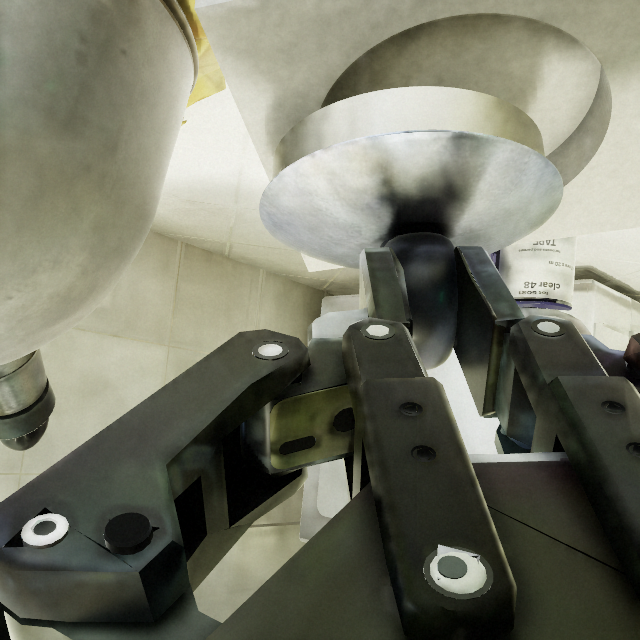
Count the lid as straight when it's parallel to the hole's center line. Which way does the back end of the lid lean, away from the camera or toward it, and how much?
Away from the camera, 13 degrees.
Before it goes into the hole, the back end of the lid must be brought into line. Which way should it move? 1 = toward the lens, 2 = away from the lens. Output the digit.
1
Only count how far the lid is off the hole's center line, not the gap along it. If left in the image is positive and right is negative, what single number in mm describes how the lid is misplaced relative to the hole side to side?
+15 mm
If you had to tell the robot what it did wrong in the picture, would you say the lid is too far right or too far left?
I'd say it's too far left.
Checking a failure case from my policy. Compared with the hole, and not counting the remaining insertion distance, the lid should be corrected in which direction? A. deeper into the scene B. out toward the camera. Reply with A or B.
A
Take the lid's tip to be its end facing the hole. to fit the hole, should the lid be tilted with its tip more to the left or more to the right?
left
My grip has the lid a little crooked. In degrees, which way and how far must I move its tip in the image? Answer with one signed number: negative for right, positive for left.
2°
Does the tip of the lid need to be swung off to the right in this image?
No.
